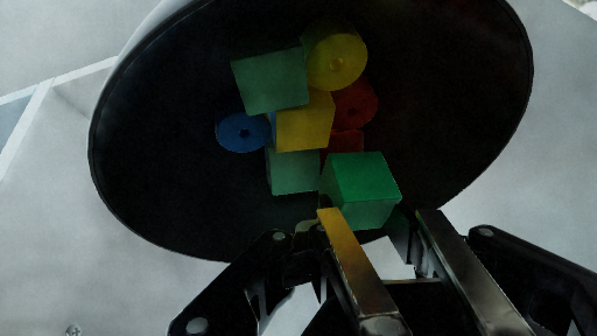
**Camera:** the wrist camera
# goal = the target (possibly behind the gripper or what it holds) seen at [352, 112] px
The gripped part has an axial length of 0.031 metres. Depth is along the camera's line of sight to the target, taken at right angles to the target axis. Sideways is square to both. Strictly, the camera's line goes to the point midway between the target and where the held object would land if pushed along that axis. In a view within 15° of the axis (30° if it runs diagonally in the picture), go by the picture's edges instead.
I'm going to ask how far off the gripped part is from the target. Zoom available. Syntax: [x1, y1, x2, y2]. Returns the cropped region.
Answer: [270, 20, 480, 230]
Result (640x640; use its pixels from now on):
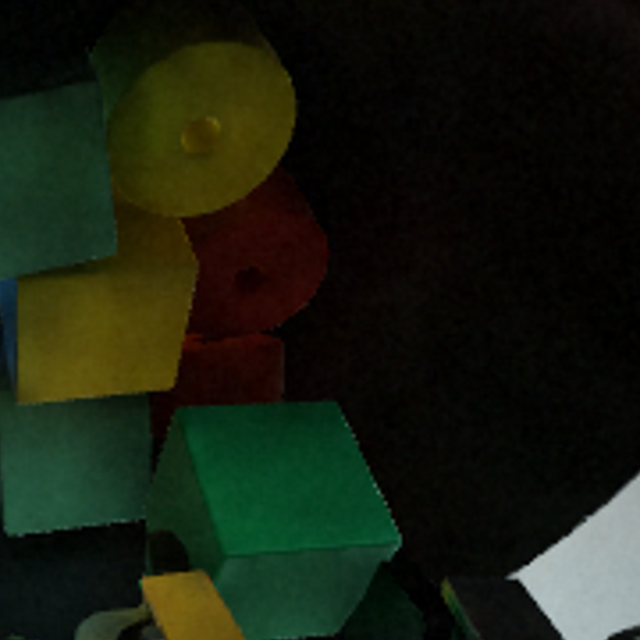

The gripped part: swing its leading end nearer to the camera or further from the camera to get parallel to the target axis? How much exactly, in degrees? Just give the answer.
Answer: Nearer, 1°

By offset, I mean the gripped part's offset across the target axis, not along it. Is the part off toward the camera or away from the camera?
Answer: away from the camera

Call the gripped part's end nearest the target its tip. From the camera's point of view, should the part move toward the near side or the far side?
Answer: Toward the near side.

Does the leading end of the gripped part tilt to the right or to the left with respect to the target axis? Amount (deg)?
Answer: 0°

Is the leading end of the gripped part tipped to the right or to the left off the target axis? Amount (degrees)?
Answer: 0°

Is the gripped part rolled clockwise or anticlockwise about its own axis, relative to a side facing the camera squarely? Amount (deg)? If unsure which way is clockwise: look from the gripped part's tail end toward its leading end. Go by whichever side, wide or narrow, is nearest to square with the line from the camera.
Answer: Clockwise, 27°

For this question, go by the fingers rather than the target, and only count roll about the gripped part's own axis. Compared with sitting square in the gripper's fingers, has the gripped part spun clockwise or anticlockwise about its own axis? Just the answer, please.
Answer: Clockwise
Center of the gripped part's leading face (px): (234, 457)
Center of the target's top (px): (249, 281)
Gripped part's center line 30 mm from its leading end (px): (283, 592)
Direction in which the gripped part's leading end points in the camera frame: [-0.18, -0.77, 0.61]
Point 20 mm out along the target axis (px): (283, 354)
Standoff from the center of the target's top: 26.9 mm
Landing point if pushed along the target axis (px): (197, 357)
